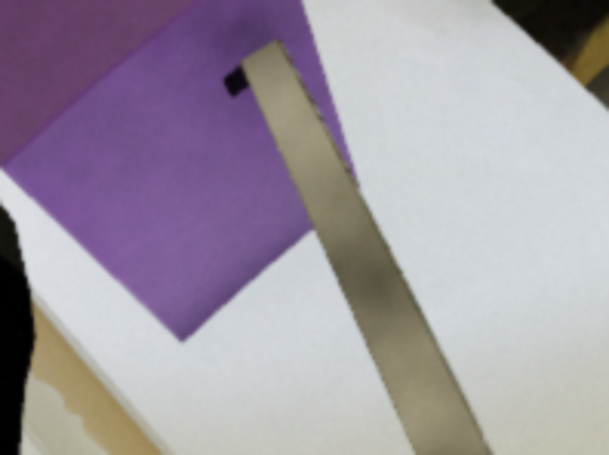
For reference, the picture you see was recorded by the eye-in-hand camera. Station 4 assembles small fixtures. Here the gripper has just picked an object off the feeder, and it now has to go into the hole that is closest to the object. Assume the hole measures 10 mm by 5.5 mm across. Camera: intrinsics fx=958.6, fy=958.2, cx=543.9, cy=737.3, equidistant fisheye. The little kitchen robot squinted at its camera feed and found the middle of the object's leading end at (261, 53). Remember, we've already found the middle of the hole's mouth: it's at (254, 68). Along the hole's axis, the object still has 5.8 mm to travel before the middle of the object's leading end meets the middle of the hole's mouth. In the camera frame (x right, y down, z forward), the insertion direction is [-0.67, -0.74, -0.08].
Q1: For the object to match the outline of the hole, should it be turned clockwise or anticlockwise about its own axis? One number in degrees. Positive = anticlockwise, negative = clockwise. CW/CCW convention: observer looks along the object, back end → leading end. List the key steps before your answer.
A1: Across its leading end, its midline runs from (242, 65) to (281, 42)
Matched to the hole, that would run from (240, 63) to (282, 44)
So it's rolled about 12° anticlockwise
Final answer: -12
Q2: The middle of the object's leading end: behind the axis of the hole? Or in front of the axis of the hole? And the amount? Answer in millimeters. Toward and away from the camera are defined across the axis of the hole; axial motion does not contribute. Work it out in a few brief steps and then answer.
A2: Leading end at (261, 53), hole at (254, 68)
Gap along the axis ≈ 5.8 mm
Pushed straight in, it lands at (237, 33)
Its miss has a component of 37.0 px toward the viewer
Scale that way ≈ 4.05 px/mm
Offset = 37.0 / 4.05 = 9.1 mm
Final answer: In front, 9.1 mm
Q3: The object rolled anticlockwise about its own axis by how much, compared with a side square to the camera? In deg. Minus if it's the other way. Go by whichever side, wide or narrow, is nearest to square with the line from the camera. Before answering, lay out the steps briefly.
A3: Across its leading end, its midline runs from (242, 65) to (281, 42)
Square to the camera, that would run from (240, 63) to (282, 43)
So it's rolled about 9° anticlockwise
Final answer: 9
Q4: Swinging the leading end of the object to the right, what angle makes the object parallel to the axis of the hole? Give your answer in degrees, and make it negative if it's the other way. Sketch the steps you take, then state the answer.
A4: Leading end at (261, 53)
50 mm back along its center line: (406, 355)
If it were straight, that would be at (514, 284)
The difference has a component of 125.3 px to the left
At about 8.45 px/mm, that's 125.3 / 8.45 = 14.8 mm
Its back end leans asin(14.8 / 50) = 17° that way, so its leading end points to the right
Final answer: -17
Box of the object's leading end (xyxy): [237, 37, 285, 69]
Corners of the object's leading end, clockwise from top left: (237, 60), (277, 37), (285, 46), (246, 69)
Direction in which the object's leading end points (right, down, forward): [-0.42, -0.90, -0.11]
